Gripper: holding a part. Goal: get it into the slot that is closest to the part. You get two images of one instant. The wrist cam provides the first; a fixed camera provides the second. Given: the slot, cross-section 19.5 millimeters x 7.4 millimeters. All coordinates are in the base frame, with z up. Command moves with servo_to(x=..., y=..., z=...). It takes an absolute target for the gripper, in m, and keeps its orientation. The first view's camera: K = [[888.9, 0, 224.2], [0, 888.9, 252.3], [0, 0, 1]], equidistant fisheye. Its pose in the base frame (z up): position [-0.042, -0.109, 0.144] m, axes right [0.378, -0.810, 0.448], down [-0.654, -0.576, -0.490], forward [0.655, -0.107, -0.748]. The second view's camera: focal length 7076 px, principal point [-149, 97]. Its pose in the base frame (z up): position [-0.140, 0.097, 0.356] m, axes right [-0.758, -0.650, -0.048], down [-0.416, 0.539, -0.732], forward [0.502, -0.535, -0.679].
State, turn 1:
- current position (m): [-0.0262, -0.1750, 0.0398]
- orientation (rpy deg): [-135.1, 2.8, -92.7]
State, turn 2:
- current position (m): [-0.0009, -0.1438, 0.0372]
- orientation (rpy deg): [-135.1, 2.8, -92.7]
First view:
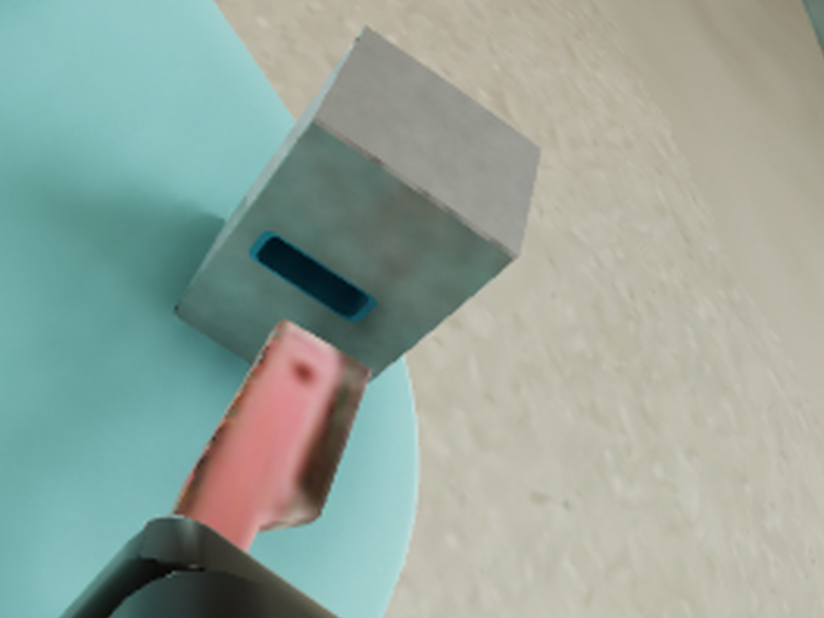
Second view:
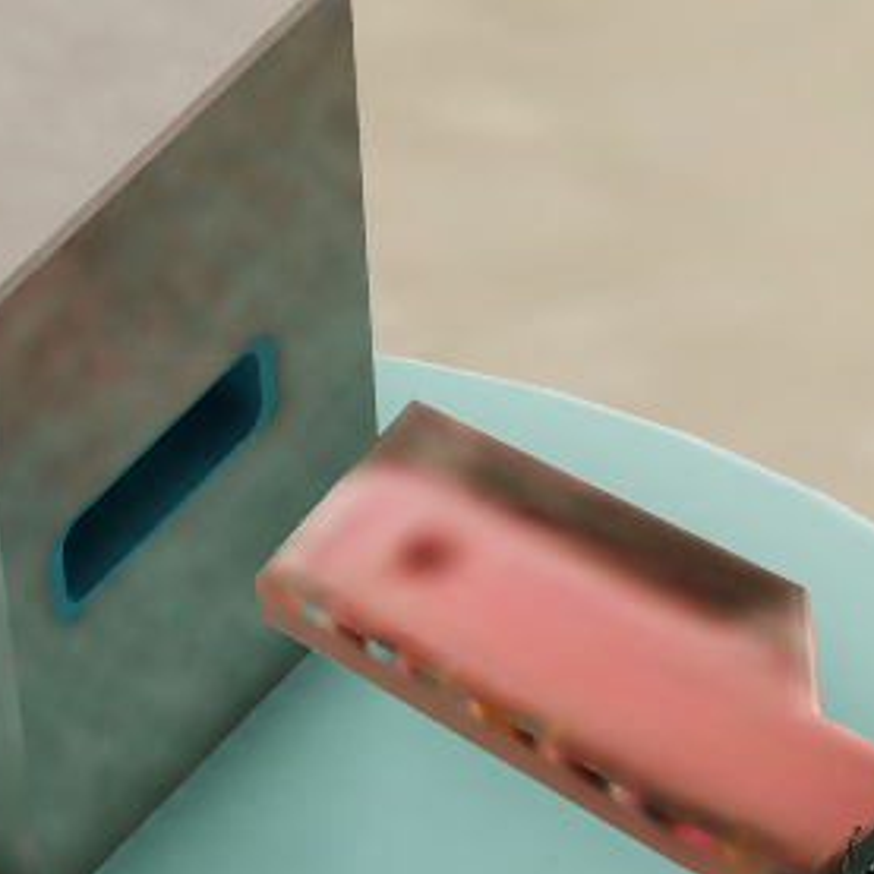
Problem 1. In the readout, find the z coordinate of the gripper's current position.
0.0372 m

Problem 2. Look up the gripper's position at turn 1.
[-0.0262, -0.1750, 0.0398]

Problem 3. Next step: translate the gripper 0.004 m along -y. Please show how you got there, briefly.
Now at [-0.0009, -0.1438, 0.0372]
Move by [0.0000, -0.0040, 0.0000]
x: -0.0009 + 0.0000 = -0.0009
y: -0.1438 - 0.0040 = -0.1478
z: 0.0372 + 0.0000 = 0.0372
=> servo_to(x=-0.0009, y=-0.1478, z=0.0372)
